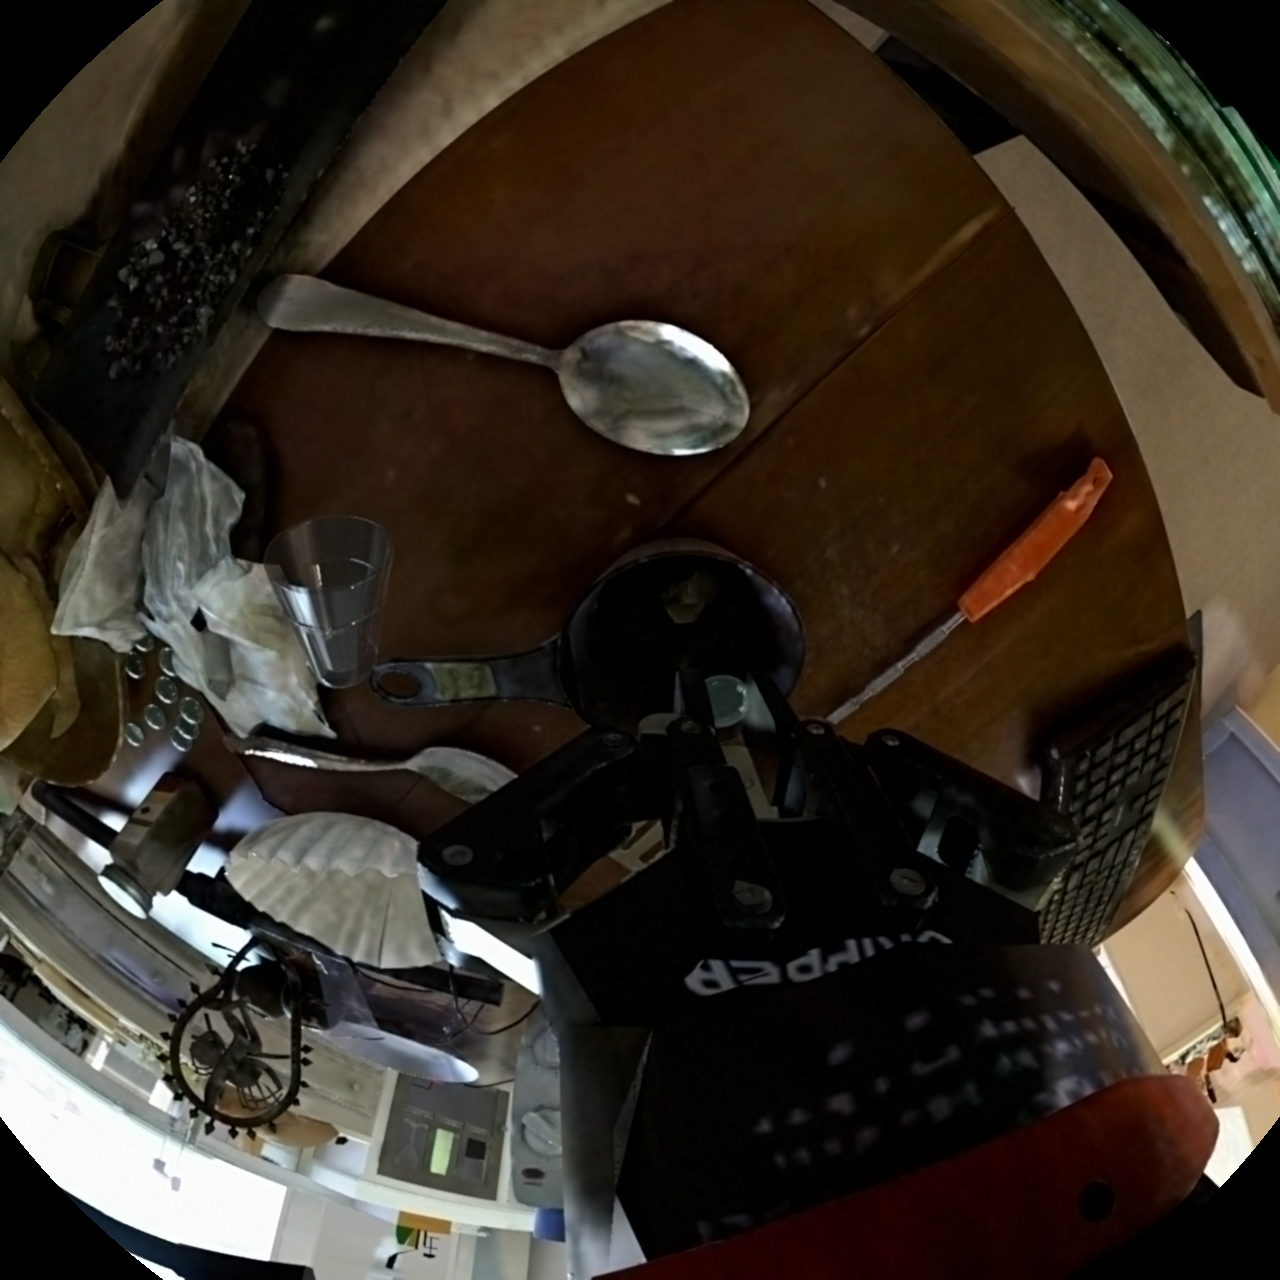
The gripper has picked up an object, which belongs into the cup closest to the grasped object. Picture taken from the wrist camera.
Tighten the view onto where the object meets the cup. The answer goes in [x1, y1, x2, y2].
[400, 320, 930, 850]
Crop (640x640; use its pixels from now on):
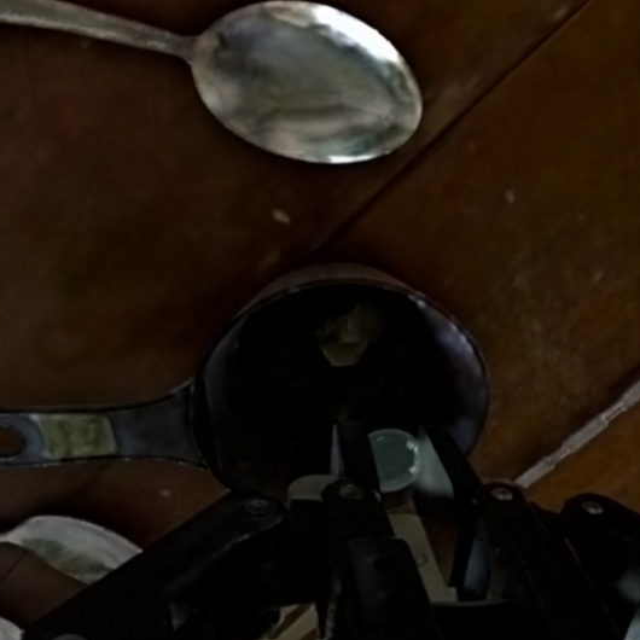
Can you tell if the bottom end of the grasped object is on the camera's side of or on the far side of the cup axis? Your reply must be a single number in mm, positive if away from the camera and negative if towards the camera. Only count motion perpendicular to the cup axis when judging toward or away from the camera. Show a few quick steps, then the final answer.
Leading end at (385, 452), cup at (342, 417)
Gap along the axis ≈ 21.6 mm
Pushed straight in, it lands at (378, 408)
Its miss has a component of 3.8 px towards the camera
Scale that way ≈ 2.89 px/mm
Offset = 3.8 / 2.89 = 1.3 mm
Answer: -1.3
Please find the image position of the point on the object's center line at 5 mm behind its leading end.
(388, 464)
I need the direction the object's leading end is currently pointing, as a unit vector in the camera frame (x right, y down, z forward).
[0.00, -0.56, 0.83]
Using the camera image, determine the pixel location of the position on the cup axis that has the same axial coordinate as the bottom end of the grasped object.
(346, 461)
